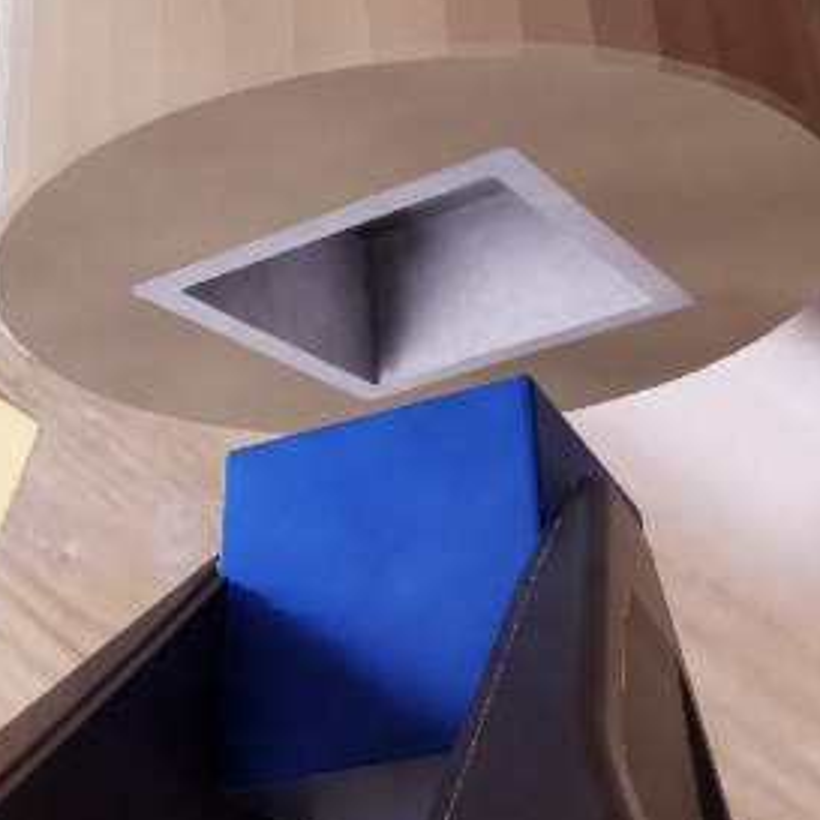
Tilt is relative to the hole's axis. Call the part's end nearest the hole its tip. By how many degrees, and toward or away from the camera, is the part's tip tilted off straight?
10 degrees, away from the camera.
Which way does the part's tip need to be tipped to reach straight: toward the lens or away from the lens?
Toward the lens, by 10°.
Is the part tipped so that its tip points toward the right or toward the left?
Its tip points toward the right.
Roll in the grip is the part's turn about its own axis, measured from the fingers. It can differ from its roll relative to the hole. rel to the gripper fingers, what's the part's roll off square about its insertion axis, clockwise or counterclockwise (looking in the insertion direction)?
counterclockwise
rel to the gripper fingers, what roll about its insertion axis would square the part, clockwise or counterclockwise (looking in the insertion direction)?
clockwise
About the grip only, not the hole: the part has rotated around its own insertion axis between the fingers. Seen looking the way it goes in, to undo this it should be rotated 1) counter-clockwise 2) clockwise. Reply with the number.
2
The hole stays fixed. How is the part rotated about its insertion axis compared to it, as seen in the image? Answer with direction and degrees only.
clockwise 7 degrees
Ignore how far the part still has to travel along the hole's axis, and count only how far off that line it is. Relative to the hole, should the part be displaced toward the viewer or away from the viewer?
Toward the viewer
